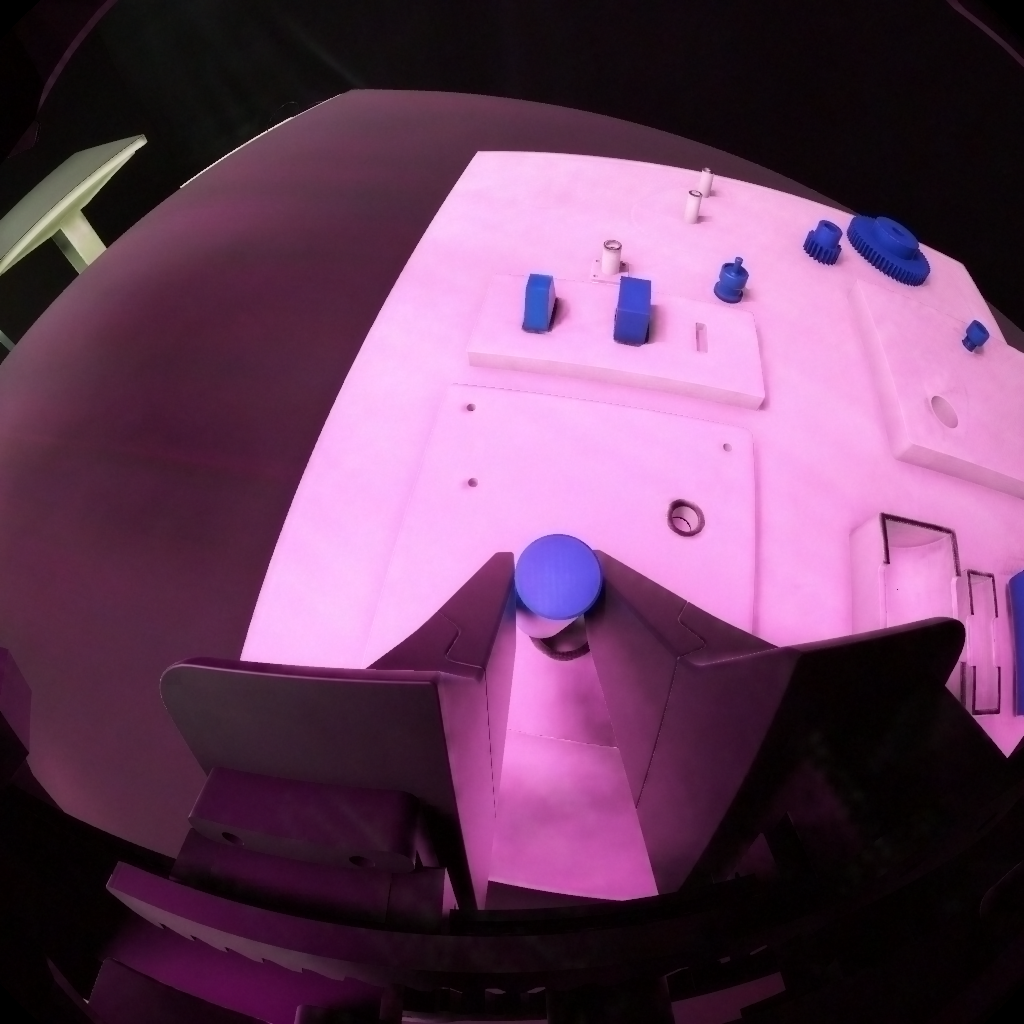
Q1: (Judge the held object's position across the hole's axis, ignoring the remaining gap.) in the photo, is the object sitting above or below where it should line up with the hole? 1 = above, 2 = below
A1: 1

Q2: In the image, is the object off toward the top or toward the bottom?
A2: Top

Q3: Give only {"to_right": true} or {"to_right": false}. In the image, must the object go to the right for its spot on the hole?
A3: {"to_right": true}

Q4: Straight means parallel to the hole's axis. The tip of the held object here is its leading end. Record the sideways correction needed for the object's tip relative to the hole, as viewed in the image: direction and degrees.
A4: Right, 4°

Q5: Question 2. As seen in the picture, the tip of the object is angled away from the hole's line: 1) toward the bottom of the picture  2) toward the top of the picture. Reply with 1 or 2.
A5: 2
